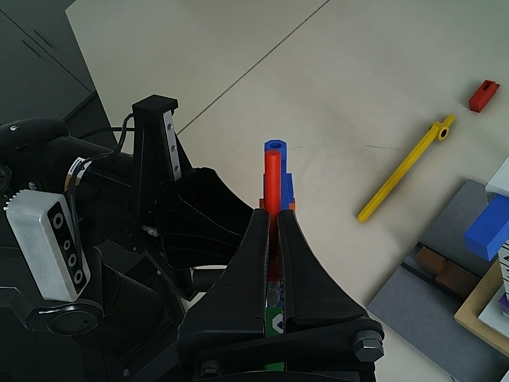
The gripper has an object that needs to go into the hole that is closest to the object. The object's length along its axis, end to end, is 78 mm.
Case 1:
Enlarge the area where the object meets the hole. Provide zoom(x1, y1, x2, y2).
zoom(220, 250, 320, 350)
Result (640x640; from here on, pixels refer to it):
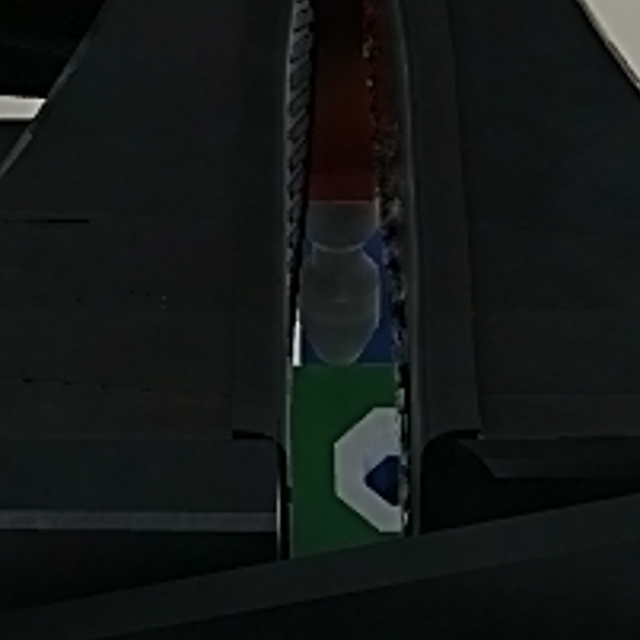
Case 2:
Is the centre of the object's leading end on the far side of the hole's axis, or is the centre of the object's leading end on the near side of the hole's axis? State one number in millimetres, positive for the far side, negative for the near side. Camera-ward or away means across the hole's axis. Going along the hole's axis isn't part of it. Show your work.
Leading end at [338, 353], hole at [407, 468]
Gap along the axis ≈ 12.2 mm
Pushed straight in, it lands at [338, 453]
Its miss has a component of 12.9 px to the far side
Scale that way ≈ 11.08 px/mm
Offset = 12.9 / 11.08 = 1.2 mm
=> 1.2
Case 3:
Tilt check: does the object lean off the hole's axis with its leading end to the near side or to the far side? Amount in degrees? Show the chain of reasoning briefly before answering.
If it were straight, the object would be seen about 38° from end-on
It's seen about 47° from end-on
Its tail end leans 47 - 38 = 9° to the far side, so its leading end points to the near side
=> Near side, 9 degrees
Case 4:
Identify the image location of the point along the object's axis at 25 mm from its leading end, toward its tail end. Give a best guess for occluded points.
[337, 80]
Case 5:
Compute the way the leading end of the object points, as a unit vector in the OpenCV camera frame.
[0.02, 0.89, 0.46]
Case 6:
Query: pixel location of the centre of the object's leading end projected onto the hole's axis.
[409, 368]
